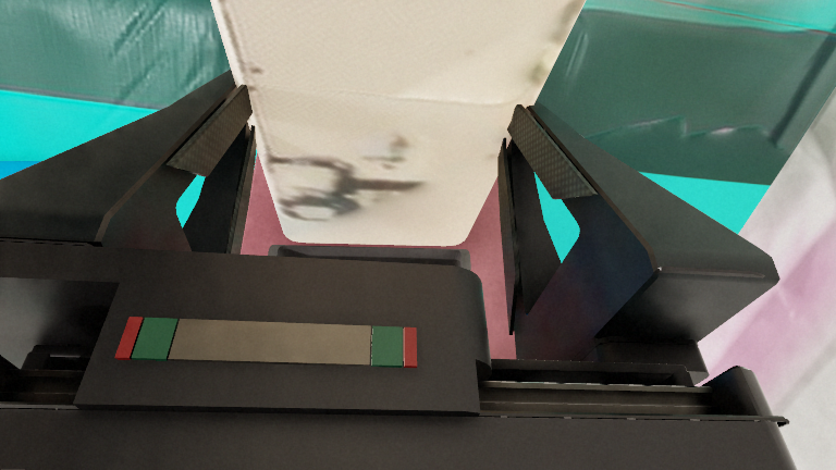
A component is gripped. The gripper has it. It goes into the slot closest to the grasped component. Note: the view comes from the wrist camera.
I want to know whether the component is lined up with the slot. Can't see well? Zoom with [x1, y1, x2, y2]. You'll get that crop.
[80, 0, 500, 420]
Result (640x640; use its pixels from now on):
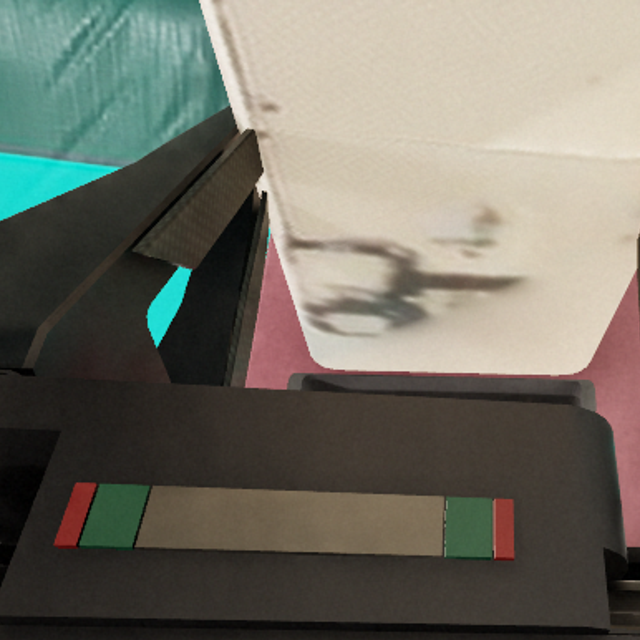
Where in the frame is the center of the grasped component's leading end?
(452, 364)
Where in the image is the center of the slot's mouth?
(444, 394)
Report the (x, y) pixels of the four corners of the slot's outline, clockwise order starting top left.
(302, 374), (581, 381), (584, 414), (298, 408)
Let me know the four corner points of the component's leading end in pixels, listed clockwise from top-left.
(327, 351), (573, 357), (574, 377), (326, 371)
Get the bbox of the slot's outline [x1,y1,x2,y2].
[298, 374, 584, 414]
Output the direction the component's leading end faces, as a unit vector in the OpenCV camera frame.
[-0.12, 0.45, 0.89]
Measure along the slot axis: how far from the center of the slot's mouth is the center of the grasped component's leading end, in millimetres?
8.5 mm
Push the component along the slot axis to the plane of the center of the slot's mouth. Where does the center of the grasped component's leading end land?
(451, 380)
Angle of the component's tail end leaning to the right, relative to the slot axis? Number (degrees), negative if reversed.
+1
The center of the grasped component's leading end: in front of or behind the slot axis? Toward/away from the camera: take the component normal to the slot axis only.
behind
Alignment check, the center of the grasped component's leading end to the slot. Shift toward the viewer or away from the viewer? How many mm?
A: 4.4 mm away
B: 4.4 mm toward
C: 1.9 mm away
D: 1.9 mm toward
B
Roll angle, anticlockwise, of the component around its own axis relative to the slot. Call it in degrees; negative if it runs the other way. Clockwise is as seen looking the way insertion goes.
+1
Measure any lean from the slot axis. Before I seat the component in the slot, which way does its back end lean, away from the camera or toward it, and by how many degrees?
Toward the camera, by 4 degrees.
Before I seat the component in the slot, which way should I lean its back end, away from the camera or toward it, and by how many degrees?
Away from the camera, by 4 degrees.
